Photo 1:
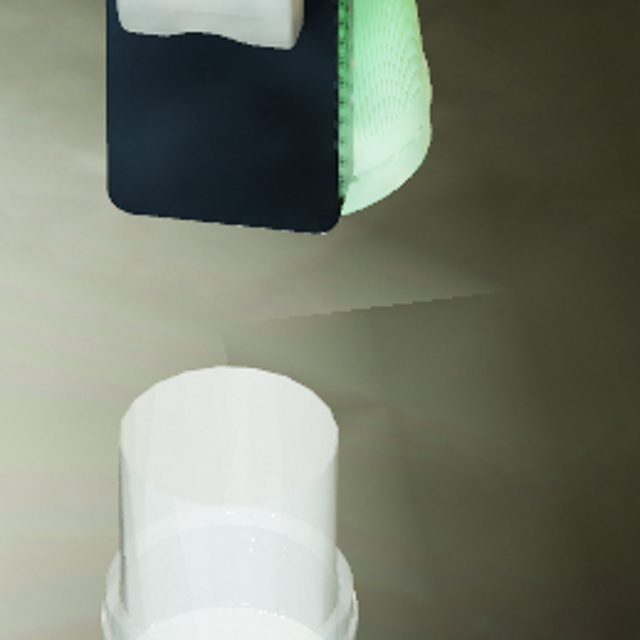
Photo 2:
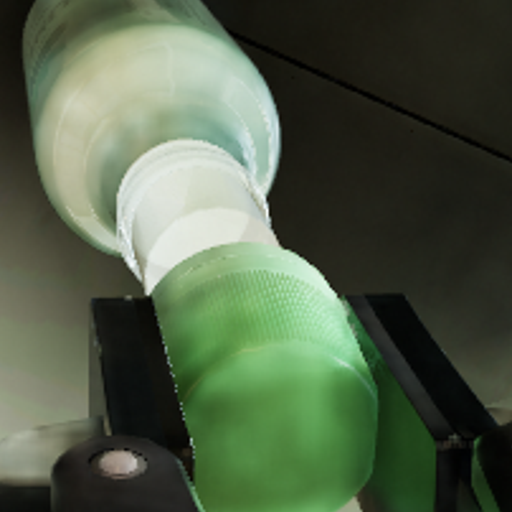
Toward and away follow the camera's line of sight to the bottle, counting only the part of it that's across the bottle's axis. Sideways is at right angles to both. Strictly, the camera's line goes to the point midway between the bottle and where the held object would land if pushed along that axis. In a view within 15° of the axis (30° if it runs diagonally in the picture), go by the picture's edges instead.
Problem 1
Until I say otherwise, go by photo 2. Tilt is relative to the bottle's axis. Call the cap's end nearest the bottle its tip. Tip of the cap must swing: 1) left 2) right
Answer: 1
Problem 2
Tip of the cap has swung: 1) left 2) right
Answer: 2
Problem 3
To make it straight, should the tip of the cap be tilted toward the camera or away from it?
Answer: The tip should be tilted 7° away from the camera.
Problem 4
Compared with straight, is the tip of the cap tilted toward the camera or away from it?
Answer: The tip is tilted 7° toward the camera.
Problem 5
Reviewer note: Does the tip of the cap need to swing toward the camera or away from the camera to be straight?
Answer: The tip needs to swing 7° away from the camera.
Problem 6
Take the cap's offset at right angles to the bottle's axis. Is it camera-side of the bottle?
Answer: Yes.
